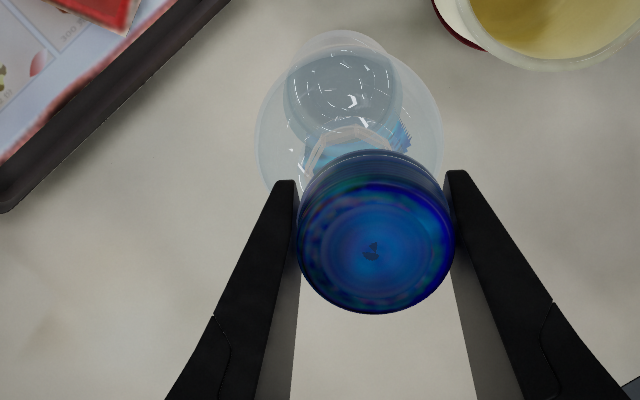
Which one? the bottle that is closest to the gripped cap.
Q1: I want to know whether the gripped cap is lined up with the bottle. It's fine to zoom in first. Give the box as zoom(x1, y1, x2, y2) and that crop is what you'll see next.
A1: zoom(290, 50, 560, 320)
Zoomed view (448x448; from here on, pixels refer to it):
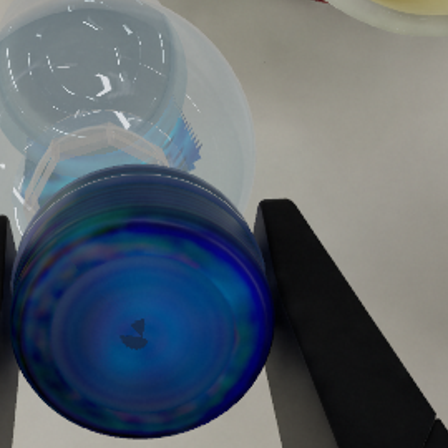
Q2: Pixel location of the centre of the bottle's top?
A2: [104, 216]
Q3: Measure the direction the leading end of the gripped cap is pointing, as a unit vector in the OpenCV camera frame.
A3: [0.04, -0.44, 0.90]
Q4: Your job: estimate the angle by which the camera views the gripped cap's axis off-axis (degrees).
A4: 28
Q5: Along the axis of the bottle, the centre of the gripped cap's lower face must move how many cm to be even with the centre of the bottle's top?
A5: 3.43 cm
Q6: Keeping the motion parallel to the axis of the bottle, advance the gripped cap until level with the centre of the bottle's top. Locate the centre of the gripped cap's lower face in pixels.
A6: [121, 201]
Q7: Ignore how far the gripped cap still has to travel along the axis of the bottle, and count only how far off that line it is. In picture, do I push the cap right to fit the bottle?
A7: No
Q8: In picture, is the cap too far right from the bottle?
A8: Yes
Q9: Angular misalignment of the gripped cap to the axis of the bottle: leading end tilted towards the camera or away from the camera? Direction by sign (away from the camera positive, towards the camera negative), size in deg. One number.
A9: -6
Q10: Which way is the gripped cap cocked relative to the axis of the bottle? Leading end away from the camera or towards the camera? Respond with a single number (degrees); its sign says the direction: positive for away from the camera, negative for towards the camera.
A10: -6
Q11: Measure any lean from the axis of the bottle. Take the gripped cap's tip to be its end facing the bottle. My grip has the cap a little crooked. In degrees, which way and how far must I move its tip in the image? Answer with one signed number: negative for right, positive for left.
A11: 2°
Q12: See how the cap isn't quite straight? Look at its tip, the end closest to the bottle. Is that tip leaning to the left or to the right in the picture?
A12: Right
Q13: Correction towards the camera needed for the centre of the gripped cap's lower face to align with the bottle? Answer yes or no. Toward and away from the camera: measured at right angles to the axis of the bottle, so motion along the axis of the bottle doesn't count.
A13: No
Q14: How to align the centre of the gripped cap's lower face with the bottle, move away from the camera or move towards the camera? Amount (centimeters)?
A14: 0.22 cm away
